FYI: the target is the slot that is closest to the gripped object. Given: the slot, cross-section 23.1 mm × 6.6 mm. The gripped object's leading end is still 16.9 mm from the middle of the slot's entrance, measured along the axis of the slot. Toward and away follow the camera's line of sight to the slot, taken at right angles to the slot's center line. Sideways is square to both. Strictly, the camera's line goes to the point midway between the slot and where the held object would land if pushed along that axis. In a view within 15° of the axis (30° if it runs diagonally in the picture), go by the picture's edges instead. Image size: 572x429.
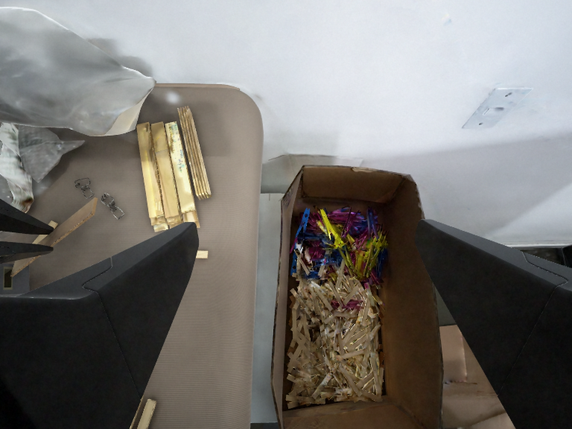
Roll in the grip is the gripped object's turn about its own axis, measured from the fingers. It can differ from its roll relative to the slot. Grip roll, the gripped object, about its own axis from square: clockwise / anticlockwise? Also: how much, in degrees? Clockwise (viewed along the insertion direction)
clockwise, 9°
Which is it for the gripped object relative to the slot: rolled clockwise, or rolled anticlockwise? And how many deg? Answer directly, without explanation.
clockwise, 12°
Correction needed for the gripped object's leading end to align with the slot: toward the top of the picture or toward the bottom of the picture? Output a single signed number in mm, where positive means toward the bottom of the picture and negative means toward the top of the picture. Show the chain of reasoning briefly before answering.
Leading end at (14, 268), slot at (7, 278)
Gap along the axis ≈ 16.9 mm
Pushed straight in, it lands at (5, 274)
Its miss has a component of 4.1 px toward the top of the picture
Scale that way ≈ 0.96 px/mm
Offset = 4.1 / 0.96 = 4.3 mm
Answer: 4.3
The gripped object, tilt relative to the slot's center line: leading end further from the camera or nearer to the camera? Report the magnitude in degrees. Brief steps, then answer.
Leading end at (14, 268)
50 mm back along its center line: (34, 253)
If it were straight, that would be at (39, 250)
The difference has a component of 5.5 px nearer to the camera
At about 0.92 px/mm, that's 5.5 / 0.92 = 6.0 mm
Its tail end leans asin(6.0 / 50) = 7° that way, so its leading end points further from the camera
Answer: further, 7°
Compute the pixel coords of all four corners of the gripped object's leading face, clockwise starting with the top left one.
(15, 261), (17, 261), (12, 276), (9, 276)
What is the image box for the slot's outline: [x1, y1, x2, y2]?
[4, 268, 11, 287]
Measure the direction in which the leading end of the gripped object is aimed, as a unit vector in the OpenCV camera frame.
[-0.82, 0.42, 0.39]
